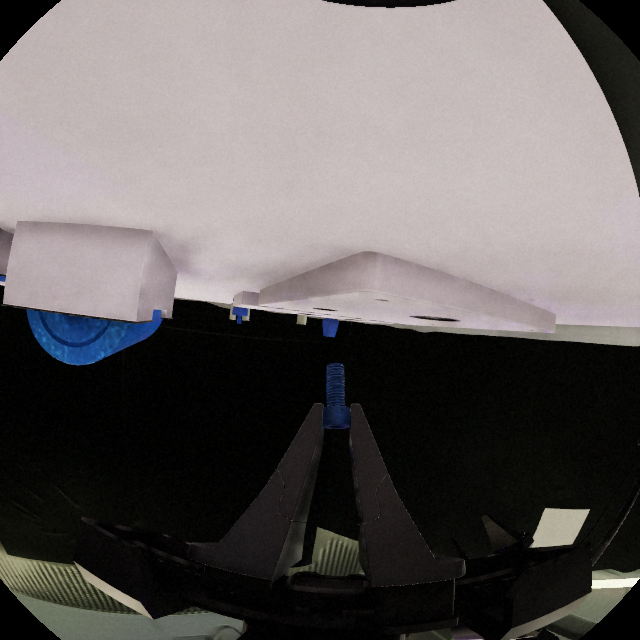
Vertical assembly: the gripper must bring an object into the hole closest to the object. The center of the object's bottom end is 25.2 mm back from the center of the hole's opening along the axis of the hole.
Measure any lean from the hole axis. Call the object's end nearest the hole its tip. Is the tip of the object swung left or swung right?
It's swung left.

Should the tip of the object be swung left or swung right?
It should be swung right.

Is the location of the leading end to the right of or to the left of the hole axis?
Right

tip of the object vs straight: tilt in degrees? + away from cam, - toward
+29.4°

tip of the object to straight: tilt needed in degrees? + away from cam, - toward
-29.4°

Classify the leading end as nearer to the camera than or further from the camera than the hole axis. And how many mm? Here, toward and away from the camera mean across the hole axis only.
Can't tell exactly from this view: somewhere between 22 mm nearer and 6 mm further. I'd look again from closer, or from another side.

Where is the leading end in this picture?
(335, 366)

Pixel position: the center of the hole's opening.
(325, 309)

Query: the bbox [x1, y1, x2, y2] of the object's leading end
[326, 362, 344, 369]

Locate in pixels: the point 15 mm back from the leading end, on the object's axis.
(336, 397)

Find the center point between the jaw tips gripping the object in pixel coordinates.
(339, 406)

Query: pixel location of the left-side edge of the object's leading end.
(326, 366)

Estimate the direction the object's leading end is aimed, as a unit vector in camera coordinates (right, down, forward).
[0.00, -0.86, 0.51]

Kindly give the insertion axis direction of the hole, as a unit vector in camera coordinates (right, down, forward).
[0.11, -0.99, 0.02]

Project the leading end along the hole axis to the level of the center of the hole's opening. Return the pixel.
(341, 311)
